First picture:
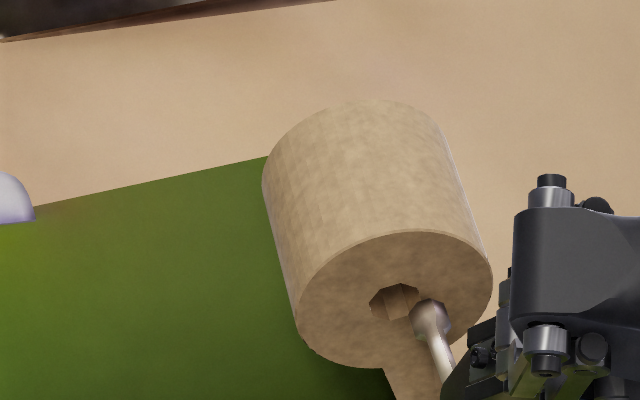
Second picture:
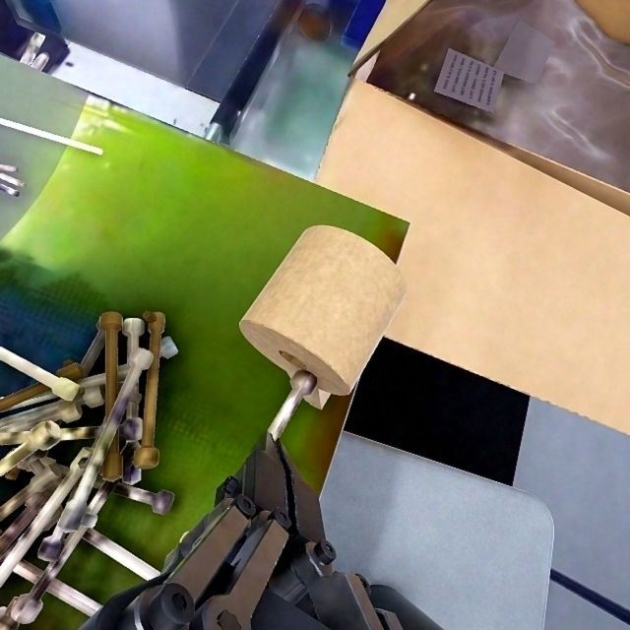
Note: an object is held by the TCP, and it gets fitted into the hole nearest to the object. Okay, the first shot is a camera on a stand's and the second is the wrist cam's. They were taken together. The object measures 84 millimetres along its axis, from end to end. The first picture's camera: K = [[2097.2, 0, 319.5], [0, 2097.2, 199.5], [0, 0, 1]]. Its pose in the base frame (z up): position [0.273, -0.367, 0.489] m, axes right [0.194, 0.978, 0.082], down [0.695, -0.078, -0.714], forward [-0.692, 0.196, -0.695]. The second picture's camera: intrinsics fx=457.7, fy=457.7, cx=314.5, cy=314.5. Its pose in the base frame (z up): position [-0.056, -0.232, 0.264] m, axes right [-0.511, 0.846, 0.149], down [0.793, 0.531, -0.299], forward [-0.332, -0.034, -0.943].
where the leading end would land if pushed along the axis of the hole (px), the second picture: (309, 373)

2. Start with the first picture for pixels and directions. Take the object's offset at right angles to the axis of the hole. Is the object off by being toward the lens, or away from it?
Away from the lens, 6.2 mm.
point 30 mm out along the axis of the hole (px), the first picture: (419, 384)
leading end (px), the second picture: (308, 374)
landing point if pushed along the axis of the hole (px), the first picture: (425, 308)
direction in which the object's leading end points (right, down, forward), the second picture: [0.49, -0.78, 0.40]
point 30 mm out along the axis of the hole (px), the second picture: (254, 421)
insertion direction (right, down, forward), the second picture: [0.51, -0.79, 0.33]
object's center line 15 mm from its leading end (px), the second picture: (291, 404)
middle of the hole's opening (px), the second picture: (293, 360)
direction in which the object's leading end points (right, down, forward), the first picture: [-0.21, -0.64, 0.74]

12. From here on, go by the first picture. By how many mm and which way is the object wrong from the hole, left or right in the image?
7.5 mm right
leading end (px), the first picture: (425, 310)
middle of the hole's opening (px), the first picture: (395, 302)

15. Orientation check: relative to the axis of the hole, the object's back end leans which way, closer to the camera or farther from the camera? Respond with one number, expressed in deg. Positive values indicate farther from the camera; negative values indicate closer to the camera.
-4

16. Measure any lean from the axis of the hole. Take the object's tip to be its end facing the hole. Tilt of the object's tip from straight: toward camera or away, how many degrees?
Away, 4°
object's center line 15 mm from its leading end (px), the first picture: (439, 348)

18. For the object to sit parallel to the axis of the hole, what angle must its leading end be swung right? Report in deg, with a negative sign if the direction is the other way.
2
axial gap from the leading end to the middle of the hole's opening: 0.8 mm
